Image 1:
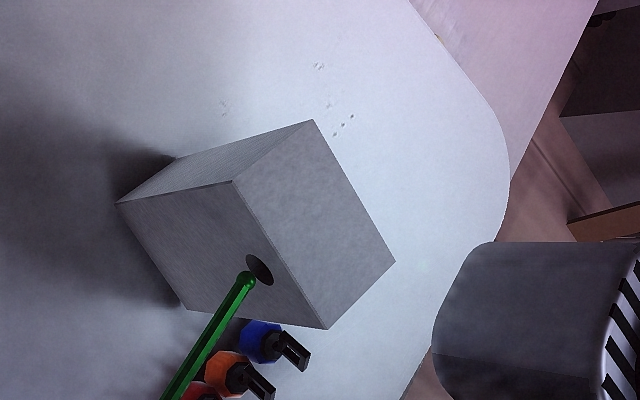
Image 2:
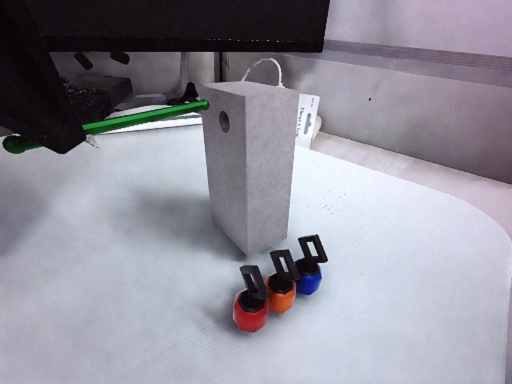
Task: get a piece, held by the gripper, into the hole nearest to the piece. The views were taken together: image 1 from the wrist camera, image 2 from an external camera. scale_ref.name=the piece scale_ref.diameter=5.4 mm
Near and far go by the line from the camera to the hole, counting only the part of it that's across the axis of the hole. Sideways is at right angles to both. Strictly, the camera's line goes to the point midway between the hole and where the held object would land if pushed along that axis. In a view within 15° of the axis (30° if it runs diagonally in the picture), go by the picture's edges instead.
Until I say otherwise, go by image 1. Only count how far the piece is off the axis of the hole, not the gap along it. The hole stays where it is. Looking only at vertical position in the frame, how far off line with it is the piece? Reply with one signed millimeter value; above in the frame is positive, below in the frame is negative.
+0.9 mm
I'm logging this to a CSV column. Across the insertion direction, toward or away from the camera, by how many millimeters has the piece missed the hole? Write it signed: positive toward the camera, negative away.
9.6
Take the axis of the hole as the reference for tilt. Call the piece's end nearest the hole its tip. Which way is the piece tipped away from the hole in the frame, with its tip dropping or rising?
rising
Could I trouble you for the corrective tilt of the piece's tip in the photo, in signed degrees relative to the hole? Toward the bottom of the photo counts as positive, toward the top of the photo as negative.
+16°
